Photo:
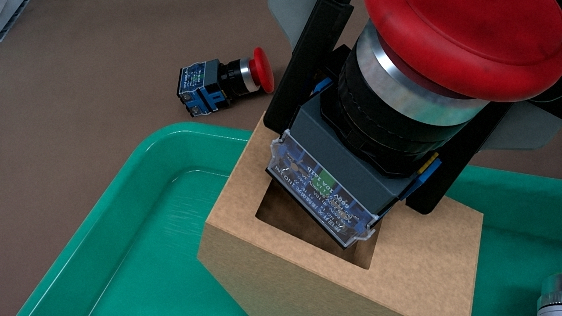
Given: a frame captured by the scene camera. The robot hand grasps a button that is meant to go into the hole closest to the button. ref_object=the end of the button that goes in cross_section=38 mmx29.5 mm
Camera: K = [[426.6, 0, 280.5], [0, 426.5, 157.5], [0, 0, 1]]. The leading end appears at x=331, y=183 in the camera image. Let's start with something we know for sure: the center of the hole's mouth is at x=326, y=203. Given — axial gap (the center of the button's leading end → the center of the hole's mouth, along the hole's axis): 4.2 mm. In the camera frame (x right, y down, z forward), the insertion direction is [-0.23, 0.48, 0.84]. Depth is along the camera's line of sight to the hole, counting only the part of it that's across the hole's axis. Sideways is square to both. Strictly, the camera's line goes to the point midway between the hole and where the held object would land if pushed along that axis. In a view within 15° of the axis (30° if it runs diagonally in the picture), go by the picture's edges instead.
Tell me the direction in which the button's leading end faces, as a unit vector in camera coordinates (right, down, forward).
[-0.23, 0.48, 0.84]

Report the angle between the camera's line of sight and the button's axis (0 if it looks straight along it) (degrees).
33

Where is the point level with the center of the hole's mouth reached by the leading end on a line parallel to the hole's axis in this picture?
x=327, y=189

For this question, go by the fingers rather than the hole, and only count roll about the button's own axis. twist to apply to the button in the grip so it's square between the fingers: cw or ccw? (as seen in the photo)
ccw

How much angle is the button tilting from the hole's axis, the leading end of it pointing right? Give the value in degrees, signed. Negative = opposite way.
0

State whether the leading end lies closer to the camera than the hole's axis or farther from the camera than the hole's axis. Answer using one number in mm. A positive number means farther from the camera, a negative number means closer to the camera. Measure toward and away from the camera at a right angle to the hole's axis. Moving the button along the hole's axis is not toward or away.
4.8

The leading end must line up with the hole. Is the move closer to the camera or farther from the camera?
closer

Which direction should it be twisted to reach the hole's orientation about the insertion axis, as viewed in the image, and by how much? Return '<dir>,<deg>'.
counterclockwise,23

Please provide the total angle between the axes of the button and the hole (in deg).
0
